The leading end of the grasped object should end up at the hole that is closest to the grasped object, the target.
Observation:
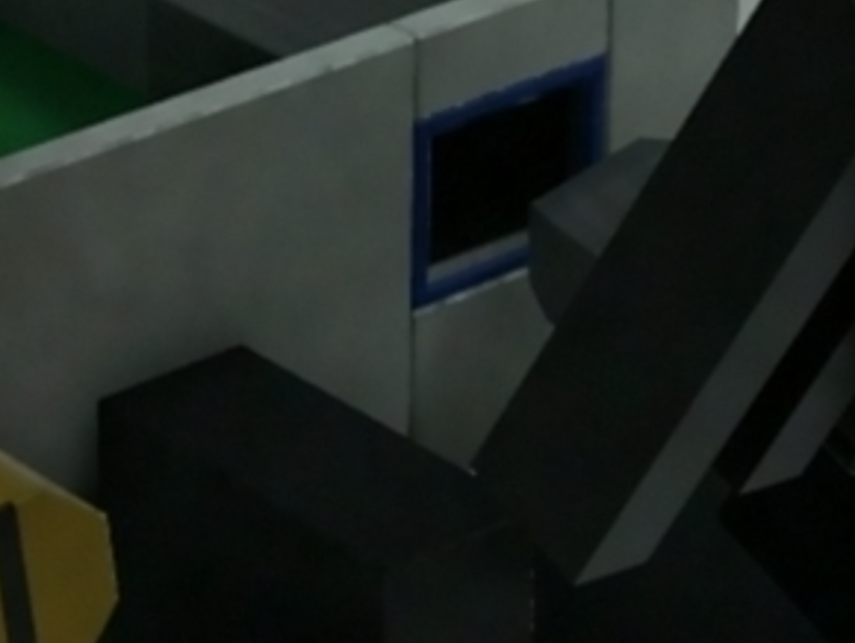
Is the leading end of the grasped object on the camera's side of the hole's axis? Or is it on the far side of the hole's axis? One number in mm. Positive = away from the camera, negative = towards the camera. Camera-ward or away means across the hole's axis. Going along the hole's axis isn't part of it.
+3.0

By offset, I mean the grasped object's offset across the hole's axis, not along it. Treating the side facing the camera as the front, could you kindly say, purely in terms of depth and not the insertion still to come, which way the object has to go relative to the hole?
Toward the front

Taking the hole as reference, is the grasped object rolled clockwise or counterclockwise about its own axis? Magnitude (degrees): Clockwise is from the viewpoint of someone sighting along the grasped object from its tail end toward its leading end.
counterclockwise, 12°

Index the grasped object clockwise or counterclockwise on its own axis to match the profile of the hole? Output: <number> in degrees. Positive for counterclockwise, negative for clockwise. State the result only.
-12

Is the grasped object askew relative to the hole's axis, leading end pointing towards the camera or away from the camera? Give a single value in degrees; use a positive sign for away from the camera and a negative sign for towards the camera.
-7

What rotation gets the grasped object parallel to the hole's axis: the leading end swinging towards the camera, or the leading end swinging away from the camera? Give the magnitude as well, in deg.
away, 7°

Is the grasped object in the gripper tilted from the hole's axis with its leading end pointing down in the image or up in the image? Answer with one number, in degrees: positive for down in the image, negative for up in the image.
-8

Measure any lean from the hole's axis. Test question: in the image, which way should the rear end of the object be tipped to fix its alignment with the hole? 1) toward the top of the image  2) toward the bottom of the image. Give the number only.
1
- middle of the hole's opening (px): [511, 182]
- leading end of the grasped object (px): [583, 208]
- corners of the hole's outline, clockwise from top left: [435, 138], [588, 81], [584, 224], [433, 283]
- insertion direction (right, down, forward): [-0.65, -0.36, 0.67]
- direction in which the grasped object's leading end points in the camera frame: [-0.65, -0.51, 0.57]
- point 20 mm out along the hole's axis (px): [723, 289]
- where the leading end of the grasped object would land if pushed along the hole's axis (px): [541, 187]
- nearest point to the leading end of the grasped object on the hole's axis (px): [552, 202]
